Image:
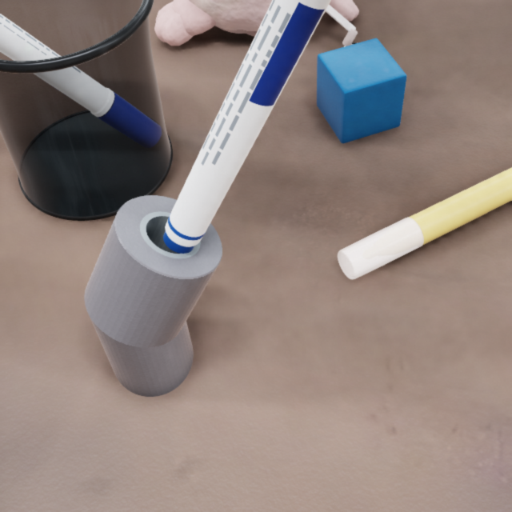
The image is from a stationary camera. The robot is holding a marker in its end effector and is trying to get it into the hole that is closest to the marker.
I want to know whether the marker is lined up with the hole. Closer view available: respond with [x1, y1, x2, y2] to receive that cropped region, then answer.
[80, 130, 260, 310]
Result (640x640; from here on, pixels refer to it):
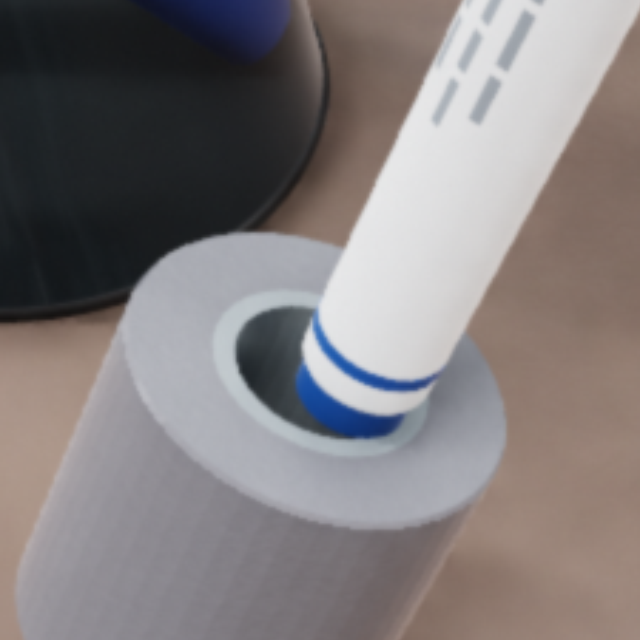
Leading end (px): (349, 398)
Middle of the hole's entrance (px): (322, 371)
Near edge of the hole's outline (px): (294, 425)
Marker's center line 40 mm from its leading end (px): (502, 99)
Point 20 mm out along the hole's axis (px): (393, 228)
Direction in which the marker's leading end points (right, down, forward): [-0.41, 0.65, 0.64]
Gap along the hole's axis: 0.2 mm
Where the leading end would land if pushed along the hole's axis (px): (348, 399)
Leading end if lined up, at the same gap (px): (322, 370)
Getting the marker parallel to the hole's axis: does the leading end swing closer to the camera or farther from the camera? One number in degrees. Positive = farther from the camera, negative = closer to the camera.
-0.6
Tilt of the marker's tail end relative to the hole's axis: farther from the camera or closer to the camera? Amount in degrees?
Closer, 0.6°
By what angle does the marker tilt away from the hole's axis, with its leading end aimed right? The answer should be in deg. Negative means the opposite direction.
+0.1
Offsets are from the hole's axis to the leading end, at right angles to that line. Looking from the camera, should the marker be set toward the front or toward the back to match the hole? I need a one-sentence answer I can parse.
It should be set toward the back.
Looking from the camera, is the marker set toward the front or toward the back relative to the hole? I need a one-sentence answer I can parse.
It is set toward the front.
